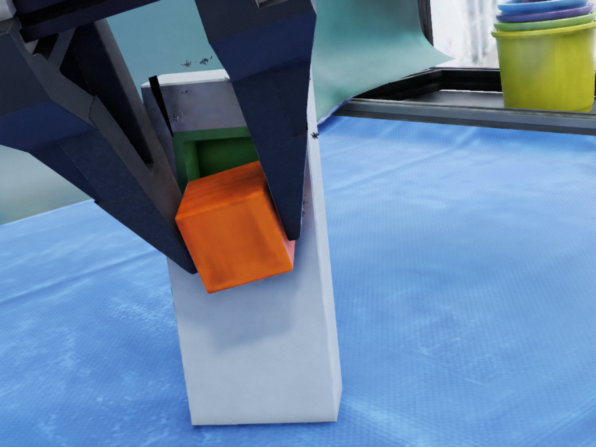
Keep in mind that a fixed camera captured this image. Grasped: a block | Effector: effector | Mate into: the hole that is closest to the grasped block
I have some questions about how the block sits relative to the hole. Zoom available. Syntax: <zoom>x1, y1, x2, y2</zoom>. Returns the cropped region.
<zoom>150, 80, 370, 300</zoom>
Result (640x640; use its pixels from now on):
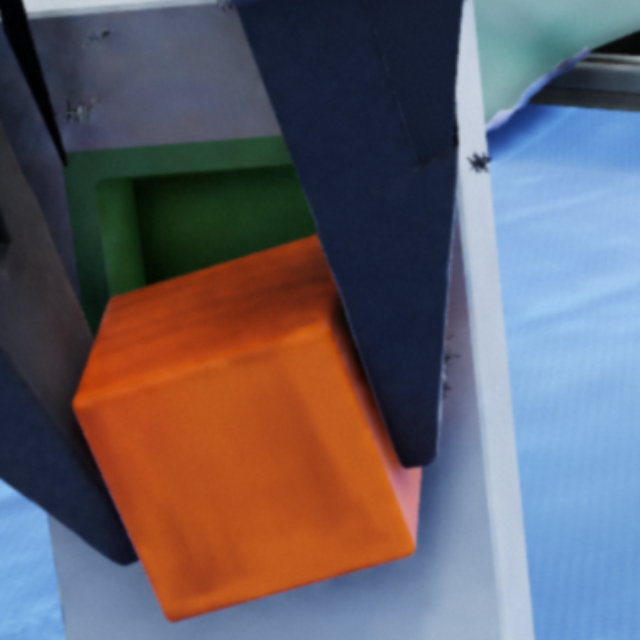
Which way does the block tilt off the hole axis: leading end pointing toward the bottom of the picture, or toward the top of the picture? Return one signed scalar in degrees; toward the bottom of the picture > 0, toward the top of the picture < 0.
-8.8
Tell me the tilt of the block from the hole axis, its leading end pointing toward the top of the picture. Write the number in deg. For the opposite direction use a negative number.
8.8
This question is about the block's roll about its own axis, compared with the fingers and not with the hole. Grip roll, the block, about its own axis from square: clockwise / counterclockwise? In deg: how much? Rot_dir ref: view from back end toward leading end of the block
counterclockwise, 1.1 degrees
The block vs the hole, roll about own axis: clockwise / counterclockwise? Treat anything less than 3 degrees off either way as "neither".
counterclockwise
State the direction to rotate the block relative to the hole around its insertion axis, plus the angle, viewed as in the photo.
clockwise, 12.2°
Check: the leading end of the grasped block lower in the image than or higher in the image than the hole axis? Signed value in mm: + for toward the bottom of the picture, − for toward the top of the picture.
6.5
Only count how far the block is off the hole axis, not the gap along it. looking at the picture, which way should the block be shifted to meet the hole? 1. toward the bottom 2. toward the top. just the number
2
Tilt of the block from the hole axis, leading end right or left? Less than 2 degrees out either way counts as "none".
left
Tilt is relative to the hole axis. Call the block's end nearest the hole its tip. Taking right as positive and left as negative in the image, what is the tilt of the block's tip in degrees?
-5.4°
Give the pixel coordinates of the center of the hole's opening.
[235, 295]
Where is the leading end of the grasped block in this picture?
[268, 368]
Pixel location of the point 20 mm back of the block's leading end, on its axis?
[249, 458]
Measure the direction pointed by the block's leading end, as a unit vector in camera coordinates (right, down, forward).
[0.03, -0.44, 0.90]
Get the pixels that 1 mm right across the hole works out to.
9.6
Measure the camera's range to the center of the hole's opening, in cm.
26.9 cm
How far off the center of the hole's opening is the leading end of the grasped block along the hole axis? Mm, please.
4.3 mm
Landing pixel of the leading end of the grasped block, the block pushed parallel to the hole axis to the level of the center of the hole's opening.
[275, 357]
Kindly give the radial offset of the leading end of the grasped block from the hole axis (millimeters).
7.7 mm
